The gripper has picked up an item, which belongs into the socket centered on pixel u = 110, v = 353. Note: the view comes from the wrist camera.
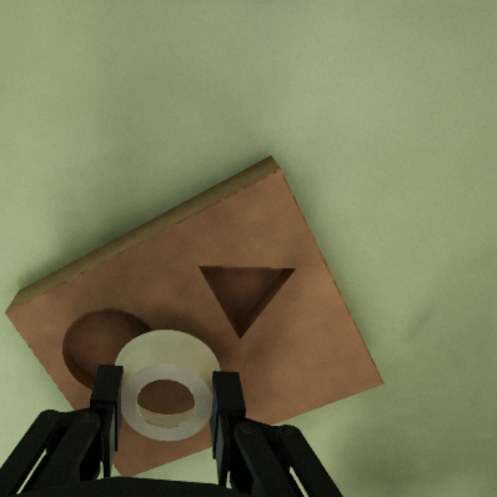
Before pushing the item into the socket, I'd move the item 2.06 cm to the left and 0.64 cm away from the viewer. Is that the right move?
Yes. It's already straight, so go ahead.
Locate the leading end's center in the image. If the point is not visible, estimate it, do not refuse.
(166, 376)
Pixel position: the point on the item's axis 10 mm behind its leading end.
(166, 393)
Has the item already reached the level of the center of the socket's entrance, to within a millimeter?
No
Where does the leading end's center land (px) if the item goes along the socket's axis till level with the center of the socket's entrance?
(167, 346)
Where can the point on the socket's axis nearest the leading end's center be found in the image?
(104, 382)
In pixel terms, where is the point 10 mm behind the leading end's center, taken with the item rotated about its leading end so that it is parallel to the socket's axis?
(165, 393)
